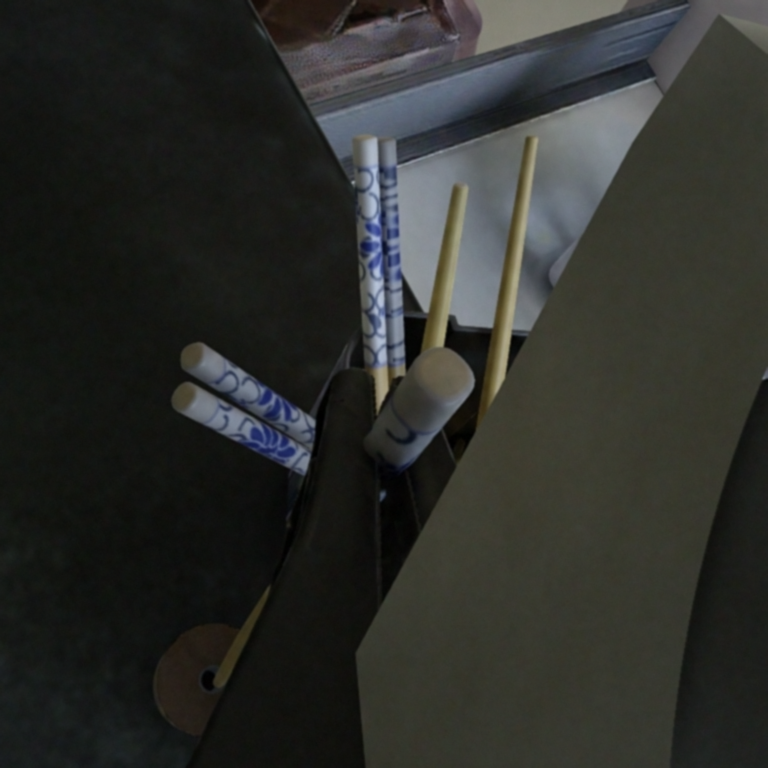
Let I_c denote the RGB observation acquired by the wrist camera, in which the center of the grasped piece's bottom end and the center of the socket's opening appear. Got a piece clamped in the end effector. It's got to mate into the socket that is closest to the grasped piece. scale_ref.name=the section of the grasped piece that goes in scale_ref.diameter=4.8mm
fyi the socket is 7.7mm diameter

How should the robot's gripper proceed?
Swing the piece's tail end 6° down in the image, pivoting on its leading end. Shift the piece 0.002 m left and 0.001 m up in the image. Then push it straight in.
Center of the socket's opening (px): (212, 679)
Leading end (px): (218, 682)
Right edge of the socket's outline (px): (224, 679)
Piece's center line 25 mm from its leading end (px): (225, 671)
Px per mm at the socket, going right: 3.0
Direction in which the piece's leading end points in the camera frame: [-0.25, 0.42, 0.87]

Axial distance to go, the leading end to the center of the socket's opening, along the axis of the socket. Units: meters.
Hard to tell from nearly end-on: roughly 0.000 to 0.010 m. A side view would settle it.
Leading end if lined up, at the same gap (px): (213, 679)
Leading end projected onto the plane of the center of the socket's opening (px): (217, 682)
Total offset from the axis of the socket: 0.002 m
